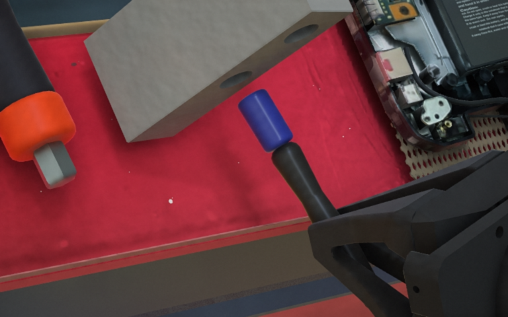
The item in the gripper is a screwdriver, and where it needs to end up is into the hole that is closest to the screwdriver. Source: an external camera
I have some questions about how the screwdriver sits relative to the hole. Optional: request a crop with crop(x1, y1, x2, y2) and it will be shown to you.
crop(160, 50, 300, 190)
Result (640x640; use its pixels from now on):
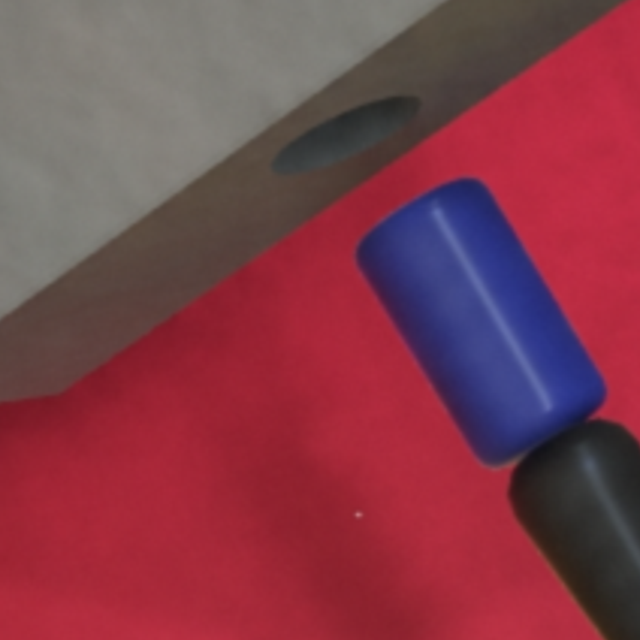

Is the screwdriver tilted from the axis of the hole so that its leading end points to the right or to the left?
left

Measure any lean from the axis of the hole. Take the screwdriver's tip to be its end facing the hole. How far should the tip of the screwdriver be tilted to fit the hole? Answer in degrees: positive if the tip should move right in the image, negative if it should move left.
+7.2°

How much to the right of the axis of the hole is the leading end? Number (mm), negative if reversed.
2.4

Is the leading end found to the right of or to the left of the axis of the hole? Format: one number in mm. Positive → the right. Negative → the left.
2.4

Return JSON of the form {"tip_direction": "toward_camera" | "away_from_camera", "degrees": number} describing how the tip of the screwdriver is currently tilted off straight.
{"tip_direction": "toward_camera", "degrees": 6.3}

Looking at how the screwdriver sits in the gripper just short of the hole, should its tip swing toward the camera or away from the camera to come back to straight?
Its tip should swing 6.3° away from the camera.

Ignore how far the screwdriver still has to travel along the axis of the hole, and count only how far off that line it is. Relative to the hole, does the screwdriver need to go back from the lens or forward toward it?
Forward toward the lens, 4.0 mm.

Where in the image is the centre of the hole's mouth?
[346, 135]

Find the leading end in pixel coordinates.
[410, 209]

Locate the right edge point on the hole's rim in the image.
[421, 100]

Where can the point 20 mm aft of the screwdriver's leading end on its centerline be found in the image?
[530, 401]

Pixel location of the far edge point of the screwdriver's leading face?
[413, 218]

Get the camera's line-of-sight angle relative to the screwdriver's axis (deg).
82.5

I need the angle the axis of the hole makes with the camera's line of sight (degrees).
75.0

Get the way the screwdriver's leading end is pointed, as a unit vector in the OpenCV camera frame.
[-0.52, -0.85, 0.08]

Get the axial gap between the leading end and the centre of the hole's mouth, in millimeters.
7.4

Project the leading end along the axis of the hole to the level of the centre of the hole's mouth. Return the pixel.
[376, 134]

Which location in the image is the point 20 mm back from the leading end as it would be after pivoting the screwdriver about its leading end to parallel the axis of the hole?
[503, 412]
